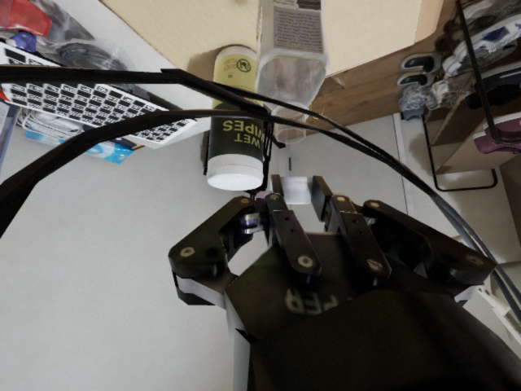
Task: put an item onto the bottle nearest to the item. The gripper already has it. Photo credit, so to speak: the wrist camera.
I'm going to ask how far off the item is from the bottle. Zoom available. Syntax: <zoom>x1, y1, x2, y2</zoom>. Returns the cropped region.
<zoom>230, 90, 370, 230</zoom>
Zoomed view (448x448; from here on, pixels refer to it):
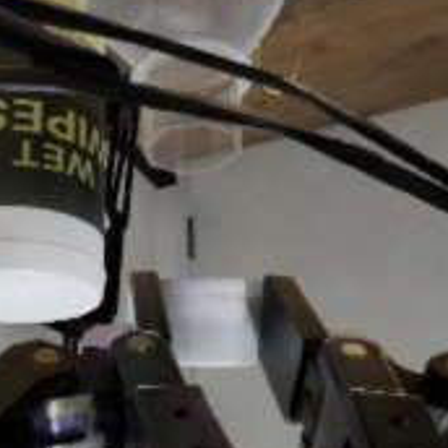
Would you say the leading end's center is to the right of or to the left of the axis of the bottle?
right
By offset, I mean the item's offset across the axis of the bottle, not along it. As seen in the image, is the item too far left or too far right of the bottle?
Too far right
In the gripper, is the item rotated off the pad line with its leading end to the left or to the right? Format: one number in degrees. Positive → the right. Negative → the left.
-1
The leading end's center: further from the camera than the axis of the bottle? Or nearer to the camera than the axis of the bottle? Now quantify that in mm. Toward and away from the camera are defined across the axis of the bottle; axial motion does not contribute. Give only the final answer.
further, 13.3 mm
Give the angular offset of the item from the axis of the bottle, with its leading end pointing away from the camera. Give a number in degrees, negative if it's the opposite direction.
-14
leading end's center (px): (201, 282)
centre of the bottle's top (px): (192, 150)
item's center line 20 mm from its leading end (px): (201, 356)
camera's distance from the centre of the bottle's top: 17.8 cm
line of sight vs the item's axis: 86°
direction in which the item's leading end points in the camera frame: [0.01, -1.00, -0.01]
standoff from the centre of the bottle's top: 32.3 mm
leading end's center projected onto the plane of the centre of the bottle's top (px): (199, 173)
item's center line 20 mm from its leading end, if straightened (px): (203, 355)
